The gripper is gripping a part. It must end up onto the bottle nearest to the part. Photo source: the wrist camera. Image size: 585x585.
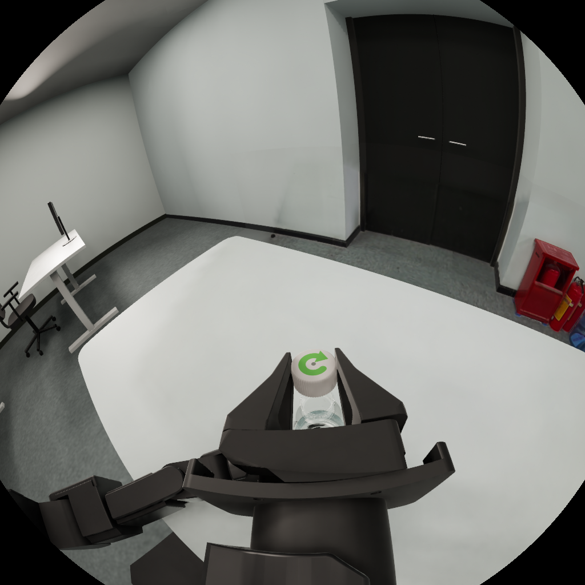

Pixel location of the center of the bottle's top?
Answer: (316, 399)
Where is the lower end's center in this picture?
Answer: (315, 379)
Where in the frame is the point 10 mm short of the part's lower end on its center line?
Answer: (314, 370)
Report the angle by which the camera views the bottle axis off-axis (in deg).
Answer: 23.9
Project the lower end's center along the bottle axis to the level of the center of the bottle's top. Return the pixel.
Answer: (316, 397)
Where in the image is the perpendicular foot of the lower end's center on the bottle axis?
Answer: (315, 382)
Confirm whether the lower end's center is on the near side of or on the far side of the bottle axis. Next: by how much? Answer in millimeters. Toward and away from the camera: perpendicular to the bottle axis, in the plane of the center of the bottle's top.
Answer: 2.7 mm to the far side
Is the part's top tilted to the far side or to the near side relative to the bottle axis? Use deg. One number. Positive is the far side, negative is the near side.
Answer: 9.9
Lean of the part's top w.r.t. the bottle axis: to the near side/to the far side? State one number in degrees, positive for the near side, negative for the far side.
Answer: -9.9
